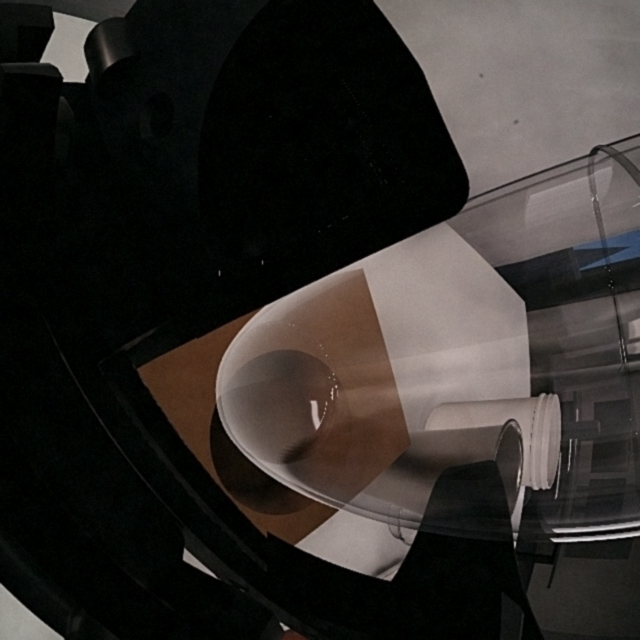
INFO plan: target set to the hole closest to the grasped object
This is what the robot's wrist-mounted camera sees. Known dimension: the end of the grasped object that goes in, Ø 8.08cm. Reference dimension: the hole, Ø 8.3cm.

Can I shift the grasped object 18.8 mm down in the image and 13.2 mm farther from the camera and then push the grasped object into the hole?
No. Tilt the grasped object's back end 4° down in the image, pivoting on its leading end. Then make that move, and slide it straight in.

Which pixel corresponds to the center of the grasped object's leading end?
(280, 392)

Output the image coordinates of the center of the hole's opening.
(291, 434)

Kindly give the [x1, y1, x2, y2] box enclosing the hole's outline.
[210, 349, 351, 514]

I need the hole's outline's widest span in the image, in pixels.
167

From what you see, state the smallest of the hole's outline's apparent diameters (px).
140

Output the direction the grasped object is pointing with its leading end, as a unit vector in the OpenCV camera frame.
[-0.67, 0.21, 0.71]

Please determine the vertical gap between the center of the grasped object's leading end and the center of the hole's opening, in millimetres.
5.7

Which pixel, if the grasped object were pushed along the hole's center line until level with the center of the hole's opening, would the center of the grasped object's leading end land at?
(273, 392)

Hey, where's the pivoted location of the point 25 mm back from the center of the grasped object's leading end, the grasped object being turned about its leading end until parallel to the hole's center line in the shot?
(315, 394)
